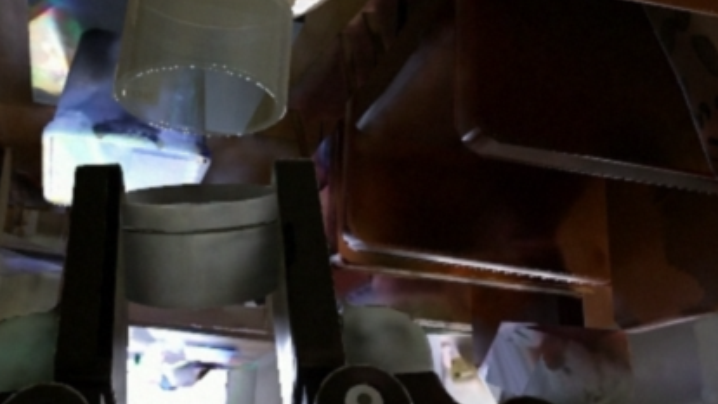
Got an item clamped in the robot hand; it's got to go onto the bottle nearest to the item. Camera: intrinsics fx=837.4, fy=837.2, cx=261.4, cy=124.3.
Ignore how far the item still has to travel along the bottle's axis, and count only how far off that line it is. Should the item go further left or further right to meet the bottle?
left
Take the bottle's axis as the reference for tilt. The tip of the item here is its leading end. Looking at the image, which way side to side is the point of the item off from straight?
Left
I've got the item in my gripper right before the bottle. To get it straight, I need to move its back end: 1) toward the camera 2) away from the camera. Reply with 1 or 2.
1
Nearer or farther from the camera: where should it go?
nearer
